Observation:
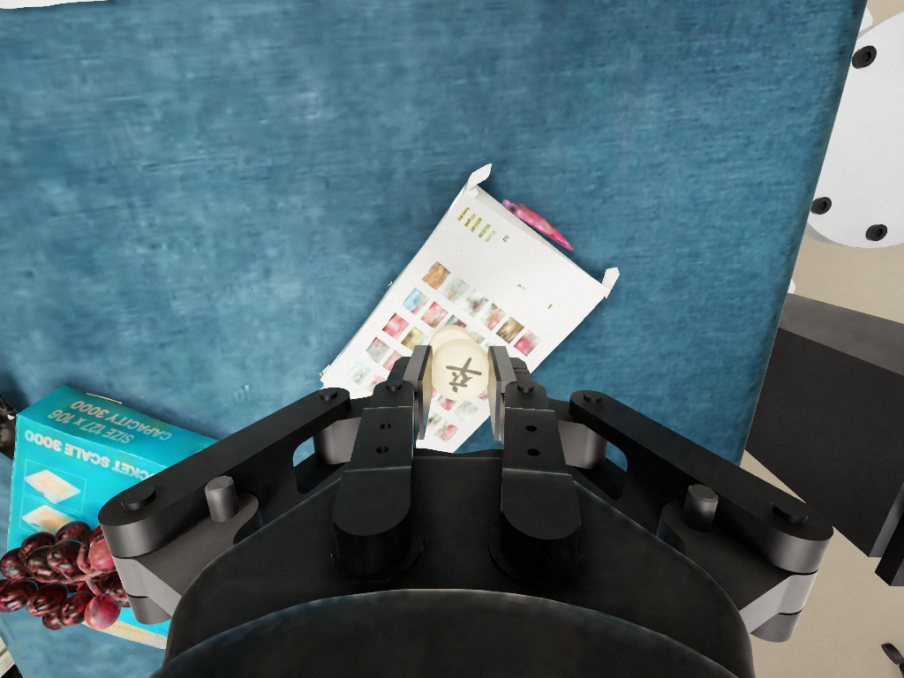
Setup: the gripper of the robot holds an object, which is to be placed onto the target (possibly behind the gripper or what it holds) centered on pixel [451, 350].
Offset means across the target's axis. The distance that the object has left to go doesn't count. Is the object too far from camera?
No
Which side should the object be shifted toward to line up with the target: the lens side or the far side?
the far side
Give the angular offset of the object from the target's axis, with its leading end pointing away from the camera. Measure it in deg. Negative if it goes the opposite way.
-1
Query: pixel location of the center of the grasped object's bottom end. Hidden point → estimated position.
(460, 365)
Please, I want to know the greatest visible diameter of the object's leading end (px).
59
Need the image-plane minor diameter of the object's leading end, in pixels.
54
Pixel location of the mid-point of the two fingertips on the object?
(460, 374)
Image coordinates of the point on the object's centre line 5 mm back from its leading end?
(460, 369)
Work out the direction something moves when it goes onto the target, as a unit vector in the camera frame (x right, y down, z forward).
[0.03, -0.33, 0.94]
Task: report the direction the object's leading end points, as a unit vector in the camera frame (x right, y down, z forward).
[0.03, -0.34, 0.94]
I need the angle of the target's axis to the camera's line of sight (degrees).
21
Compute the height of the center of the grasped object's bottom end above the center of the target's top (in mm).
49
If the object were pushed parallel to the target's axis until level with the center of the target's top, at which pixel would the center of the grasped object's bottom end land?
(461, 330)
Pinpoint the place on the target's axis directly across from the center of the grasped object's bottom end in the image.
(448, 390)
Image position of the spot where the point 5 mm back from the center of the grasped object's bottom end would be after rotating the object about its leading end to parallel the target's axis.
(460, 369)
